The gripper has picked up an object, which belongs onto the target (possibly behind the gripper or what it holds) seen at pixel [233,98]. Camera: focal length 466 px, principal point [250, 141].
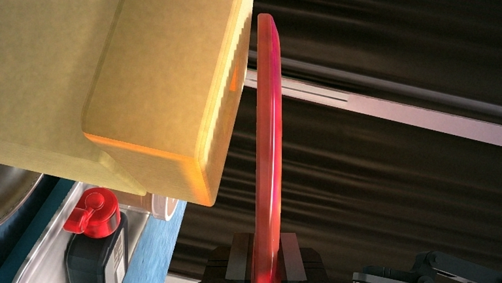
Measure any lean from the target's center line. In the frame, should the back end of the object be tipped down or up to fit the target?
down

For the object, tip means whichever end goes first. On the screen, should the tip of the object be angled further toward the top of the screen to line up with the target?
Yes

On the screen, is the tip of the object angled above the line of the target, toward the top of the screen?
No

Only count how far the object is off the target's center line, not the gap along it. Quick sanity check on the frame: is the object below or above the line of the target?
Below
